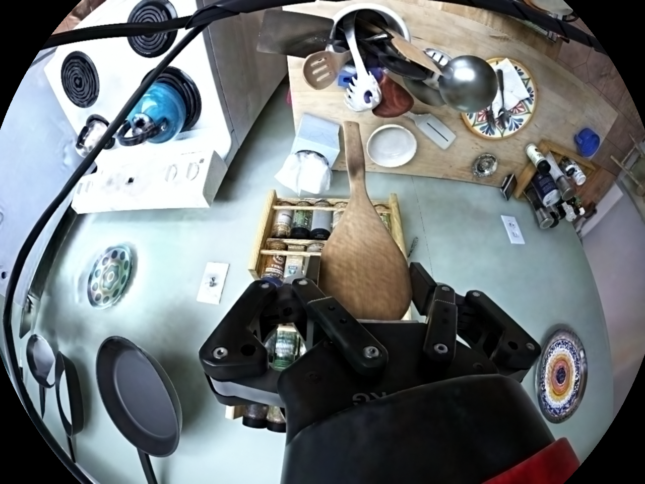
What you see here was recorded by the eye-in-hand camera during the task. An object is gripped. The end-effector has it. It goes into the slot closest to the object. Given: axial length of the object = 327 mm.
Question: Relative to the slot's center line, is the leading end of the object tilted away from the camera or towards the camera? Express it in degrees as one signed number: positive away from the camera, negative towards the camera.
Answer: 8

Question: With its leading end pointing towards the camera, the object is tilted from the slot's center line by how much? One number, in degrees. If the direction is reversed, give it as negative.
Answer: -8

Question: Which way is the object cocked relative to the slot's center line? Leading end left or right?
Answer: left

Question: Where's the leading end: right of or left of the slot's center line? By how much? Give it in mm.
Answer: Unclear from this view: somewhere between 9.0 mm left and 2.0 mm right. A closer look or another angle would help.

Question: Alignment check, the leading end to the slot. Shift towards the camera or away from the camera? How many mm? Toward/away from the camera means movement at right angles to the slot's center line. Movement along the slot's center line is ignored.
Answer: Hard to tell from this view: somewhere between 5.0 mm towards and 7.0 mm away. A closer look or another angle would help.

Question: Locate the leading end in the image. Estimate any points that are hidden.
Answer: (350, 123)

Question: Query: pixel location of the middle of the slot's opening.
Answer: (349, 80)

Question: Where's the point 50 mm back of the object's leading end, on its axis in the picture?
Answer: (352, 134)

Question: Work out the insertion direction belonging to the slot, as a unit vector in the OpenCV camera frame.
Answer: [0.07, -0.84, 0.53]

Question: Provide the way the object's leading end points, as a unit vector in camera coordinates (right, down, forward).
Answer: [0.06, -0.75, 0.65]

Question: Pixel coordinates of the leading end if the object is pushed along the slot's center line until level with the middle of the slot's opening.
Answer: (348, 81)
